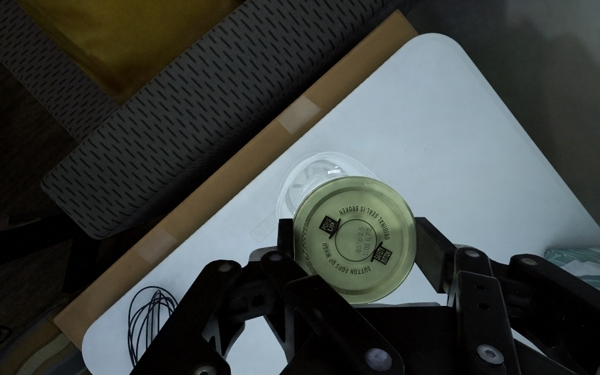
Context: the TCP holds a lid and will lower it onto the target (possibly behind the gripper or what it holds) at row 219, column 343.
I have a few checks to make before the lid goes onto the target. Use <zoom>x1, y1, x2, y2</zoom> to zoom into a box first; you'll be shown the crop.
<zoom>220, 180, 400, 360</zoom>
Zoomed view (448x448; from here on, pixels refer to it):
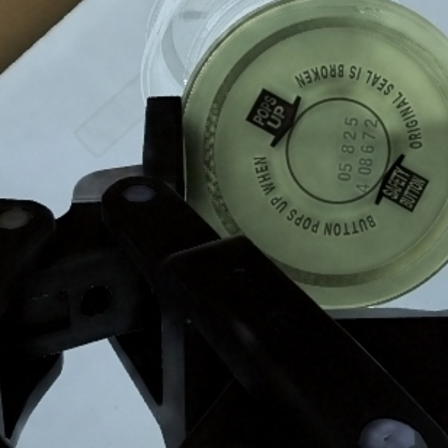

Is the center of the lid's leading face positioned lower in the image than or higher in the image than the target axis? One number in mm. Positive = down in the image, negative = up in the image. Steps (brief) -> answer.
Leading end at (325, 143), target at (306, 98)
Gap along the axis ≈ 34.8 mm
Pushed straight on, it lands at (298, 109)
Its miss has a component of 10.4 px down in the image
Scale that way ≈ 3.77 px/mm
Offset = 10.4 / 3.77 = 2.8 mm
Final answer: 2.8

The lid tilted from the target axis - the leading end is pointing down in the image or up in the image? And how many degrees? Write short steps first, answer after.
Leading end at (325, 143)
10 mm back along its center line: (336, 151)
If it were straight, that would be at (336, 155)
The difference has a component of 4.5 px up in the image
At about 4.81 px/mm, that's 4.5 / 4.81 = 0.9 mm
Its back end leans asin(0.9 / 10) = 5° that way, so its leading end points down in the image
Final answer: down, 5°
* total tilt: 5°
